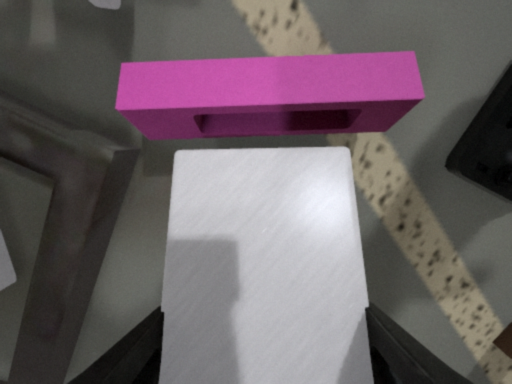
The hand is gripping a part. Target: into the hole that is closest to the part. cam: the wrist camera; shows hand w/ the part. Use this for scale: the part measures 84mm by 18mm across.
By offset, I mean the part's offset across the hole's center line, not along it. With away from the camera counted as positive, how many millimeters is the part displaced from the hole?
-2.2 mm

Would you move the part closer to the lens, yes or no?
No

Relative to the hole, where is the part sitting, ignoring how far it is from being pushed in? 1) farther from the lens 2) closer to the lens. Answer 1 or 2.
2

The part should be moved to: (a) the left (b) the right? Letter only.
b
